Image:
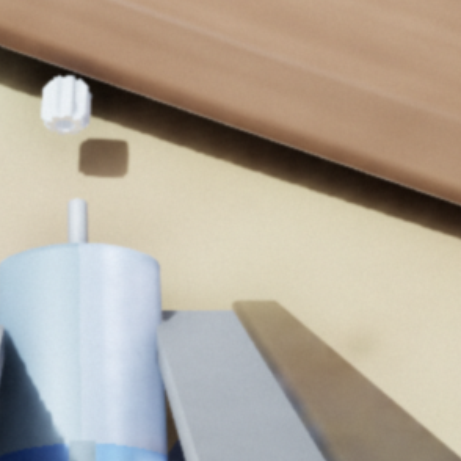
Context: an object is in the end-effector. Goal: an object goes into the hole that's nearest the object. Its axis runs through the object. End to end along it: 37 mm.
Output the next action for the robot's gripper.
Tilt the object's tail end 4° to the left and 2° further from the camera, pivoting on its leading end. Shift the object 1.8 mm to the left and 8.7 mm further from the camera. Then slide it straight in.
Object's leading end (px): (77, 202)
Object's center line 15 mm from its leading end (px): (79, 340)
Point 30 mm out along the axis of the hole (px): (47, 384)
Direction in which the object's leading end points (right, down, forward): [-0.01, -0.92, 0.40]
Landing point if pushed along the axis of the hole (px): (84, 79)
